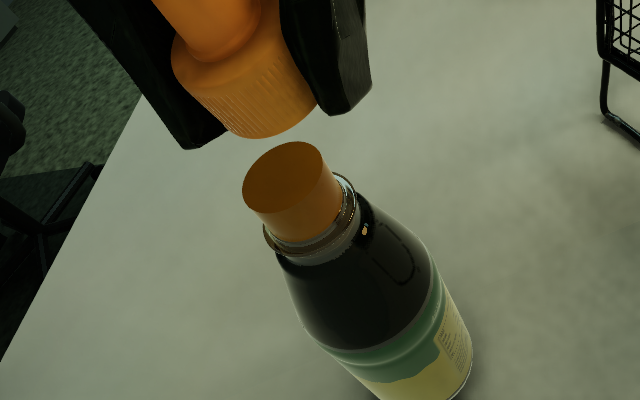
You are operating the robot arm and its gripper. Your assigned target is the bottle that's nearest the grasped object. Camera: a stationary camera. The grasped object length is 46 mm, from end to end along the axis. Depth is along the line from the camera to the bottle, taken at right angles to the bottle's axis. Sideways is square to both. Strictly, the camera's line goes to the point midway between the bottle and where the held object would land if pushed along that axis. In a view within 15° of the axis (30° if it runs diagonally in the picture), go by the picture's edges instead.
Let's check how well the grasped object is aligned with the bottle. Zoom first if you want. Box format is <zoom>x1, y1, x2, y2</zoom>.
<zoom>170, 0, 470, 300</zoom>
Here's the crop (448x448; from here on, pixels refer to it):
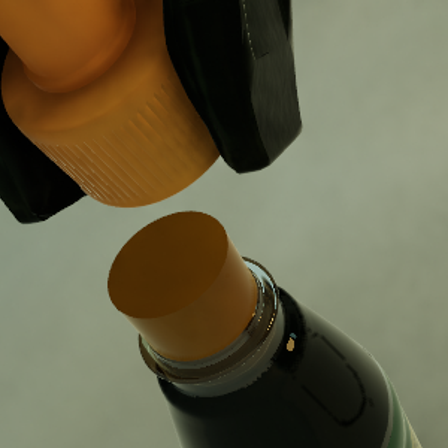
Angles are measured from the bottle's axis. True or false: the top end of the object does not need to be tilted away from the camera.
False
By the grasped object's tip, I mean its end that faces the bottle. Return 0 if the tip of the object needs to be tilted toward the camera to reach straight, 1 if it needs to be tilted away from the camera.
0
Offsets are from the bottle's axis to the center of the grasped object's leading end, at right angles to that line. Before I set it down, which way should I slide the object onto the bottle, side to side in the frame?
Left
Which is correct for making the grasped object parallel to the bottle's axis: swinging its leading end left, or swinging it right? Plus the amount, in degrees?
8° left
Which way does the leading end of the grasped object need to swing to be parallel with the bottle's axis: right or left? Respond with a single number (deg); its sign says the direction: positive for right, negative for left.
-8
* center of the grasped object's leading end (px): (154, 121)
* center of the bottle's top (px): (166, 262)
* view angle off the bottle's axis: 49°
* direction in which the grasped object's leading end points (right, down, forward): [0.43, 0.37, 0.82]
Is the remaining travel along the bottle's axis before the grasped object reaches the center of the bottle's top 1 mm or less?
no
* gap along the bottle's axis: 29 mm
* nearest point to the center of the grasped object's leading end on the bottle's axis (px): (87, 156)
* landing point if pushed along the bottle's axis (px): (225, 233)
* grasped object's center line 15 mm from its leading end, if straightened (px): (106, 44)
